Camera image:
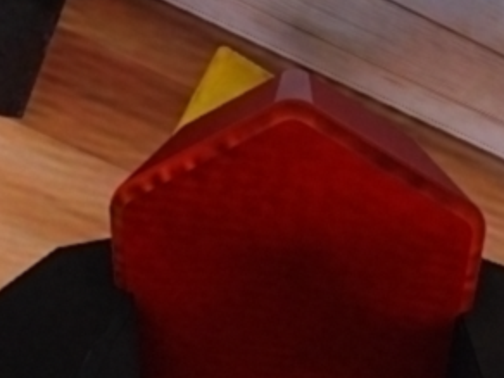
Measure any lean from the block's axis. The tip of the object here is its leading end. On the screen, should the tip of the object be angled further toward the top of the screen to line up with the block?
No
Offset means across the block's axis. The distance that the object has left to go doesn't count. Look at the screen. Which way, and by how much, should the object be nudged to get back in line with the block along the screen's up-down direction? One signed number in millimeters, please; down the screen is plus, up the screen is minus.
-5.6 mm
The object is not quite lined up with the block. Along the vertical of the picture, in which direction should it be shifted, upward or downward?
Upward
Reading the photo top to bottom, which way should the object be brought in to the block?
Toward the top
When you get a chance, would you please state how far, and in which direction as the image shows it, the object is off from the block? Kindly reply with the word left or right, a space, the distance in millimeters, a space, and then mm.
right 6.8 mm
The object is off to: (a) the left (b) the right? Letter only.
b
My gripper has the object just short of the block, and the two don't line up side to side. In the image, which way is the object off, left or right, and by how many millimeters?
Right, 6.8 mm
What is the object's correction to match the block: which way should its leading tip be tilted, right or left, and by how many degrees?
Left, 1.9 degrees
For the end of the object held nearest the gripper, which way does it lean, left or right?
left
